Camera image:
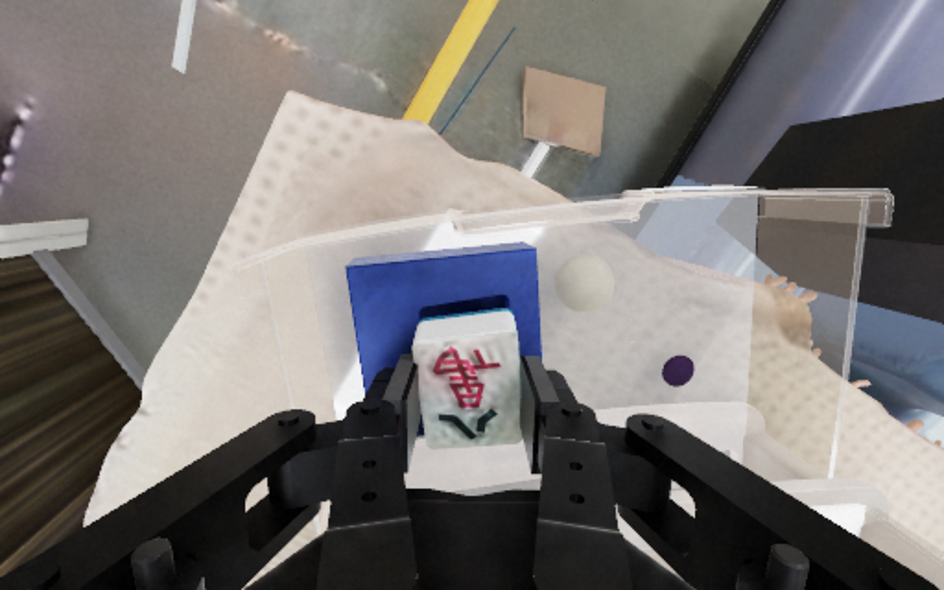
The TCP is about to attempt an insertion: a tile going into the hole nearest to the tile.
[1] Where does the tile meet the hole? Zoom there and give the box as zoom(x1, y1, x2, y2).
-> zoom(380, 270, 590, 480)
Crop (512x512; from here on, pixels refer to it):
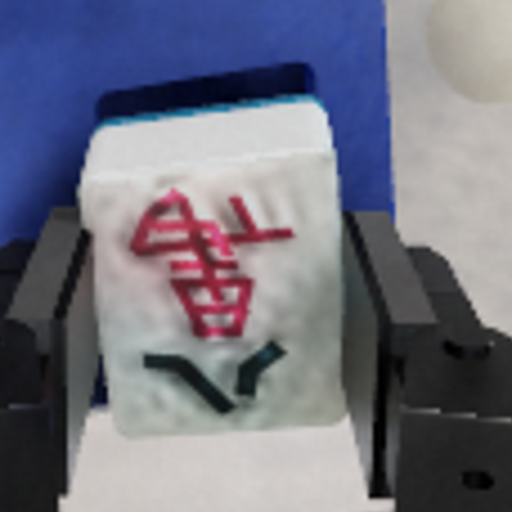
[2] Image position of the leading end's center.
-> (219, 233)
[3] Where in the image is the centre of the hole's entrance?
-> (216, 209)
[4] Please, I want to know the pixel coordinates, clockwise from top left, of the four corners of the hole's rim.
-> (90, 84), (315, 60), (332, 326), (122, 353)
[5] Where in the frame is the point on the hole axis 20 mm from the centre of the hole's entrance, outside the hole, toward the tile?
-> (230, 260)
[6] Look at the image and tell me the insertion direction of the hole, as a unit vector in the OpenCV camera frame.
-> [-0.10, -0.23, 0.97]
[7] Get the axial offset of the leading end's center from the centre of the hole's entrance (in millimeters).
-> 9.0 mm
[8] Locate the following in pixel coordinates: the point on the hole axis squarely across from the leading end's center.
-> (222, 230)
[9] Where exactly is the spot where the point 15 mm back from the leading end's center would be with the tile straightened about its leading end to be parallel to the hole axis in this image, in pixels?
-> (230, 274)
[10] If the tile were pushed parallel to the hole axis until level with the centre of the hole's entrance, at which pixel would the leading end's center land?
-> (213, 211)
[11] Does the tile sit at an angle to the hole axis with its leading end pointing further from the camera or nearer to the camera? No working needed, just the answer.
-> Nearer
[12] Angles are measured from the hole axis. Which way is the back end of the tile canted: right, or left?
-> It's canted left.
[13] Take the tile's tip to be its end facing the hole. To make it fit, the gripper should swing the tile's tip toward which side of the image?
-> Left
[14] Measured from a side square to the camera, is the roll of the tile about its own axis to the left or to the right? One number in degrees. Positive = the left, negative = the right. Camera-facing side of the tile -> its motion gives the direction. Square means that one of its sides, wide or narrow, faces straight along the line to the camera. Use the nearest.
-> 5.0
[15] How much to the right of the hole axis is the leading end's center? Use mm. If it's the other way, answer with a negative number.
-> -0.5
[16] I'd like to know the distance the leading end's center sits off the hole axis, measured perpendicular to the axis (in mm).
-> 0.6 mm
